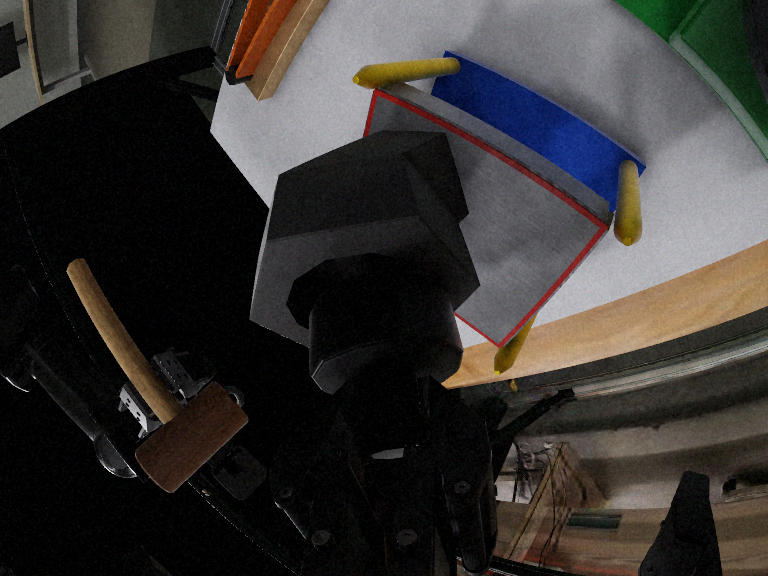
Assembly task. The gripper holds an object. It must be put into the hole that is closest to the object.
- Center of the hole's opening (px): (361, 304)
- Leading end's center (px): (379, 311)
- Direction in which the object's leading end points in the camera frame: [-0.12, -0.79, 0.60]
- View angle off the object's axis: 57.0°
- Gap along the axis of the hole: 2 mm
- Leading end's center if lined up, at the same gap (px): (362, 308)
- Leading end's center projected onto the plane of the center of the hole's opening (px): (379, 307)

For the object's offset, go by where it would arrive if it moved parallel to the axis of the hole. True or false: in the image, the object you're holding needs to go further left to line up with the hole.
True

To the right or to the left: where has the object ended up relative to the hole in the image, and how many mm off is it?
To the right, 7 mm

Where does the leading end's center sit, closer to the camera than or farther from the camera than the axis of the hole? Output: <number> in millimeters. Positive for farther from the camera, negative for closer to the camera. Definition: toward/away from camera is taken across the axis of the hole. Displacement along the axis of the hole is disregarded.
4

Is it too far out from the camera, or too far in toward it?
Too far out from the camera, 4 mm.
